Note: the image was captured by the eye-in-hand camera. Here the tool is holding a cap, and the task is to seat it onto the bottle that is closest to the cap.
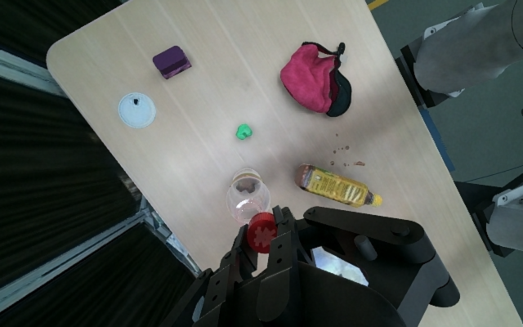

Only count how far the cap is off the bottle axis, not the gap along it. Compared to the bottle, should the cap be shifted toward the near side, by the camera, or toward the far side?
Toward the near side, 4.4 mm.

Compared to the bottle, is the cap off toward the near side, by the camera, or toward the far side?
Toward the far side, 4.4 mm.

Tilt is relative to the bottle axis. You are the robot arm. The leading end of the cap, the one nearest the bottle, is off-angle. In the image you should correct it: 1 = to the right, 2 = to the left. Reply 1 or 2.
2

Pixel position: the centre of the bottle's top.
[250, 219]

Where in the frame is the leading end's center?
[264, 227]

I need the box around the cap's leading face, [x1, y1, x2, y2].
[248, 211, 281, 243]

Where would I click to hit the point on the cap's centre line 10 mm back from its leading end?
[264, 233]

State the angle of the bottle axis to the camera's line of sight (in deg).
23°

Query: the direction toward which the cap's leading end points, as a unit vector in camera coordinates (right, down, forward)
[0.02, -0.07, 1.00]

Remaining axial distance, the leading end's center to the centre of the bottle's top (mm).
14.0 mm

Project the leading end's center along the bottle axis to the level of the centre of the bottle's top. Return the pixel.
[263, 221]

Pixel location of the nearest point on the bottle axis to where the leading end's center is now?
[250, 226]
